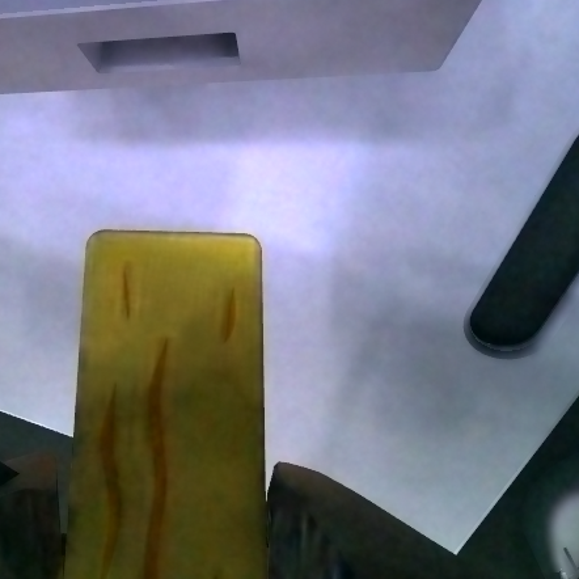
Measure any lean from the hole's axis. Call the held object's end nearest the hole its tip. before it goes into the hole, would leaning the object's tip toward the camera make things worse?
no
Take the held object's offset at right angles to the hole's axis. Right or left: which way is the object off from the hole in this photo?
It's off to the right.
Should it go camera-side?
No.
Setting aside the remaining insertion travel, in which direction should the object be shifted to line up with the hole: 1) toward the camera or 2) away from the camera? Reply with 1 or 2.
2
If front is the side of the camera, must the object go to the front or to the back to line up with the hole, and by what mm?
To the back, 2 mm.
